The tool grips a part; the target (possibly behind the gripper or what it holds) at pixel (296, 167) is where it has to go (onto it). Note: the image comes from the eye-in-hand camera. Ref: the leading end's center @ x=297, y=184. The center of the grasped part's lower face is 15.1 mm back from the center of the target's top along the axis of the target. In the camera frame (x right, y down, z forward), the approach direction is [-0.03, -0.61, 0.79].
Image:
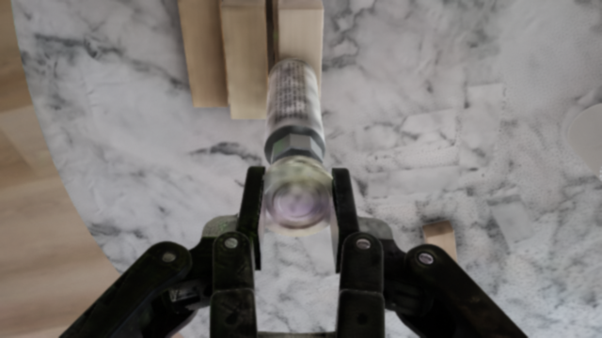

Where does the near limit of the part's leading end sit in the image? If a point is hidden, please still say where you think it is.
x=295, y=154
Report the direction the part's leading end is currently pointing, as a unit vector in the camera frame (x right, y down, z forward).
[-0.01, -0.56, 0.83]
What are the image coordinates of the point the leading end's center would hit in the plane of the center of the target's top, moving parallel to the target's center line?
x=296, y=162
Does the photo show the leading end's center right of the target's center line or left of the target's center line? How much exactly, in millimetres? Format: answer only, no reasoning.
left, 0.1 mm
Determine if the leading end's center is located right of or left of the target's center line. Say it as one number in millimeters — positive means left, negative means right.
0.1
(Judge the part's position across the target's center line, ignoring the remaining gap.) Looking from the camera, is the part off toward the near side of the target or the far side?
Near side
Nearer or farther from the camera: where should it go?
farther
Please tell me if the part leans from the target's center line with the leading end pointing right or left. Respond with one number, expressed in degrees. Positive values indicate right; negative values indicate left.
1
